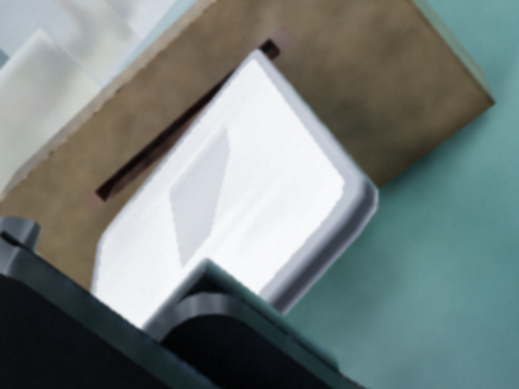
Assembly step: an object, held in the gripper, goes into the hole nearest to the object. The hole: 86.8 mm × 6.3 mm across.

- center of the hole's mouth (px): (183, 125)
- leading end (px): (179, 148)
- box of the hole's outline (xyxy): [94, 38, 282, 203]
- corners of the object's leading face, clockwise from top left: (247, 55), (258, 64), (116, 236), (106, 228)
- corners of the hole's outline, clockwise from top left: (94, 191), (269, 38), (282, 52), (106, 203)
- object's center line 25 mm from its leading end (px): (182, 167)
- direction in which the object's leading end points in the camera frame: [-0.03, -0.37, 0.93]
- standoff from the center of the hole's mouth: 17 mm
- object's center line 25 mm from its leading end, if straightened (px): (169, 179)
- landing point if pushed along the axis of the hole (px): (186, 130)
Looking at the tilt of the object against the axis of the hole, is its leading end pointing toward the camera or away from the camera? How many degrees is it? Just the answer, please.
away, 12.1°
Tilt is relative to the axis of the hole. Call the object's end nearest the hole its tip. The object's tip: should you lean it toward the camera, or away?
toward
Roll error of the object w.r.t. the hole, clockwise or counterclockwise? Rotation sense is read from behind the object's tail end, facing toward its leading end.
counterclockwise
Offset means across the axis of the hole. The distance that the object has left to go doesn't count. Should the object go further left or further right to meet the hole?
left
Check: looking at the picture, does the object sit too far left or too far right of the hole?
Too far right
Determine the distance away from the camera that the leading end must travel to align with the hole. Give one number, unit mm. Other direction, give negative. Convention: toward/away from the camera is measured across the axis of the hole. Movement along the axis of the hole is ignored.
-1
